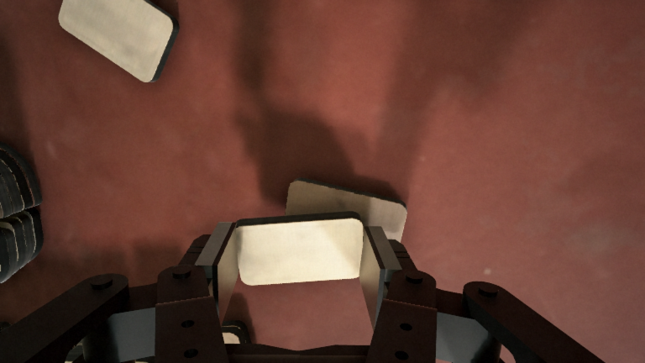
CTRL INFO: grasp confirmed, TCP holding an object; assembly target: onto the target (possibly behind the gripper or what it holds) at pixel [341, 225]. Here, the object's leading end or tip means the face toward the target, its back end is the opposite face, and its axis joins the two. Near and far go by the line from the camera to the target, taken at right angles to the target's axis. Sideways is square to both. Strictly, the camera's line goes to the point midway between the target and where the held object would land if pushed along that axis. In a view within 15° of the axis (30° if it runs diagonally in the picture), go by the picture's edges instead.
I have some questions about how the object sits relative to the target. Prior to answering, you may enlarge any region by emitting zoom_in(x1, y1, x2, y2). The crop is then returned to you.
zoom_in(170, 23, 510, 363)
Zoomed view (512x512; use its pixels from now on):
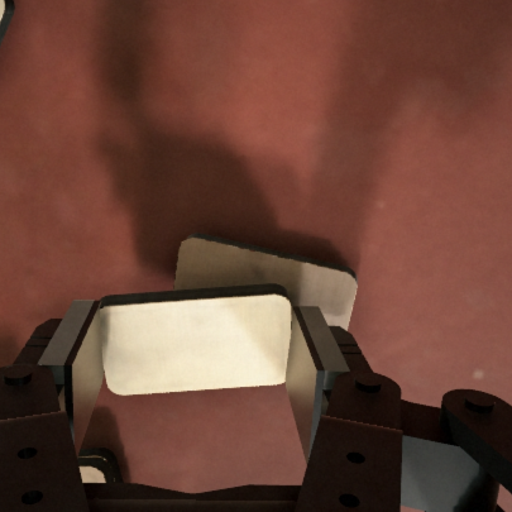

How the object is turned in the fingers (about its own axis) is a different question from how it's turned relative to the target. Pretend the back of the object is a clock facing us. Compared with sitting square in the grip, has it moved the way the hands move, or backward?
It has moved backward, 7°.

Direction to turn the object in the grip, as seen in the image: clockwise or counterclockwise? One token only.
clockwise

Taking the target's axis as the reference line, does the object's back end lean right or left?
right

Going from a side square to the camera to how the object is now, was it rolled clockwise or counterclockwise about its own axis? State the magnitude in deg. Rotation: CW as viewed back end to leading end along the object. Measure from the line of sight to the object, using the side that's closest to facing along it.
counterclockwise, 7 degrees

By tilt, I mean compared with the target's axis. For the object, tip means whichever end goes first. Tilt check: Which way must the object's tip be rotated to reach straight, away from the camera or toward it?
The tip must be rotated 6° away from the camera.

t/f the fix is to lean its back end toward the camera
true

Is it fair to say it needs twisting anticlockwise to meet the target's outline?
No

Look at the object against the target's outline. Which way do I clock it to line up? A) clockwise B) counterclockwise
A

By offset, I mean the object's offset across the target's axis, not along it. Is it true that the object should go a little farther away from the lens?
No

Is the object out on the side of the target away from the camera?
Yes

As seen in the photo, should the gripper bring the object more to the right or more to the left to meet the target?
It should bring it more to the right.

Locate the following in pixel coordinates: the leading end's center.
(196, 335)

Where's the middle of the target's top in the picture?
(258, 304)

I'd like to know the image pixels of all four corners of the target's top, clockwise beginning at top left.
(180, 233), (361, 274), (337, 375), (166, 331)

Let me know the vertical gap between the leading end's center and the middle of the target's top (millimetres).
11.5 mm

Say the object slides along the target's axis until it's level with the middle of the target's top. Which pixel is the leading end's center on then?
(208, 317)
